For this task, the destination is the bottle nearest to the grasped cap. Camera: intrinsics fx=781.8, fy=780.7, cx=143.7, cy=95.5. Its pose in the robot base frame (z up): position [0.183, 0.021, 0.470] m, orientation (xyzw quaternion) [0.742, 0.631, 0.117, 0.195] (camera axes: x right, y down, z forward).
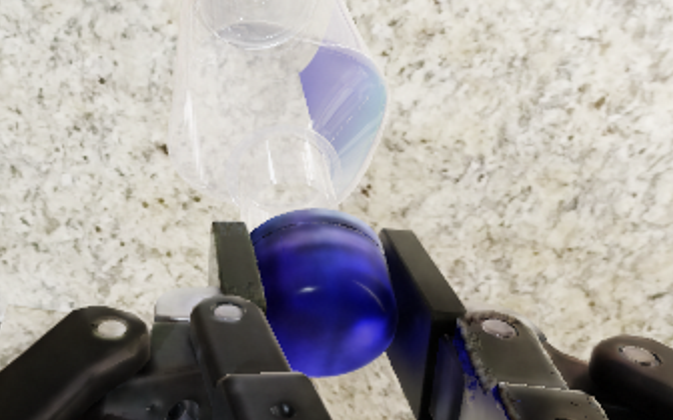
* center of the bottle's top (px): (289, 217)
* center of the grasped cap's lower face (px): (309, 260)
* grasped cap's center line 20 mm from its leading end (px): (323, 338)
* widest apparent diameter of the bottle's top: 100 px
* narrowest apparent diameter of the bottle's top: 81 px
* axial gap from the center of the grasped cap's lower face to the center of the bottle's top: 34.1 mm
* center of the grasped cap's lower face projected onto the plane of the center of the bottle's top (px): (293, 175)
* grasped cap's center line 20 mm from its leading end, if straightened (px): (321, 326)
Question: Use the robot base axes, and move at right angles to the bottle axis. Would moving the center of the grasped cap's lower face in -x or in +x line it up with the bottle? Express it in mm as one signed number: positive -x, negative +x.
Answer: -12.5
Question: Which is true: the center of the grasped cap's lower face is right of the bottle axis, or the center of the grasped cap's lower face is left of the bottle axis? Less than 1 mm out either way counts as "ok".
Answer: right
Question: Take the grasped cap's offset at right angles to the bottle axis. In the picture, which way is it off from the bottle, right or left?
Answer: right
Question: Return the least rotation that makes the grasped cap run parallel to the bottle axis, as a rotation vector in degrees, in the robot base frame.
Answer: [0, -9, 0]
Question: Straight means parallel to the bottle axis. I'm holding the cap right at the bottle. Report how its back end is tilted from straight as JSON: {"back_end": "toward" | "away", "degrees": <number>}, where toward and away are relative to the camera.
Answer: {"back_end": "away", "degrees": 9.1}
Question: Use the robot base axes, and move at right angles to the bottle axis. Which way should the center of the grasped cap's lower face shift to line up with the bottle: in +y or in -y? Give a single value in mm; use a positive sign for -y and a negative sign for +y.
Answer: 2.1
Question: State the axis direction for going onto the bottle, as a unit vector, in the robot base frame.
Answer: [0.00, 0.00, -1.00]
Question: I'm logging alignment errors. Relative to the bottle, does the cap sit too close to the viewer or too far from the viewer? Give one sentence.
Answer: It sits too close to the viewer.
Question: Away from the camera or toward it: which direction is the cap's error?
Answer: Toward the camera.
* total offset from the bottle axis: 12.7 mm
